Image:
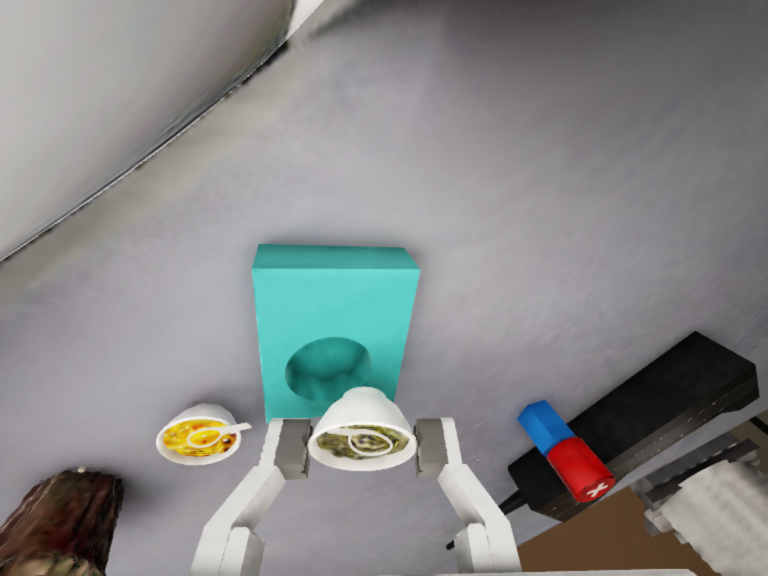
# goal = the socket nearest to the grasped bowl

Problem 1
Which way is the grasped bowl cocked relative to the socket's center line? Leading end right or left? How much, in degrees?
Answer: right, 13°
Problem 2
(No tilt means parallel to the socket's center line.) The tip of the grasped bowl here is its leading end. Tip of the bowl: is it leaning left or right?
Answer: Right.
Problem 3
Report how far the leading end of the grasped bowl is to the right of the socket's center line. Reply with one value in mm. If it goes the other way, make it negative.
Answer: +13.2
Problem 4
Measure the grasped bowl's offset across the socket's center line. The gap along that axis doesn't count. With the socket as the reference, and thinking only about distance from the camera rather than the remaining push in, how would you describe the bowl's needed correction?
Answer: Closer to the camera
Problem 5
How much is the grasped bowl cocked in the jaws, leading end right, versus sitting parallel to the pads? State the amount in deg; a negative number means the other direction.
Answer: 0
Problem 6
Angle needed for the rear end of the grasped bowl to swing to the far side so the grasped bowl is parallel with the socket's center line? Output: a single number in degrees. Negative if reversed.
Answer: -8
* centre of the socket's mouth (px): (330, 371)
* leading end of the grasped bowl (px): (364, 399)
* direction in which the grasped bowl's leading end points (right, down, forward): [-0.02, -0.64, 0.77]
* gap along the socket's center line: 19.5 mm
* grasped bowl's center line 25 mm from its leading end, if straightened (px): (376, 451)
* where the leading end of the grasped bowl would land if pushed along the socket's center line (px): (357, 367)
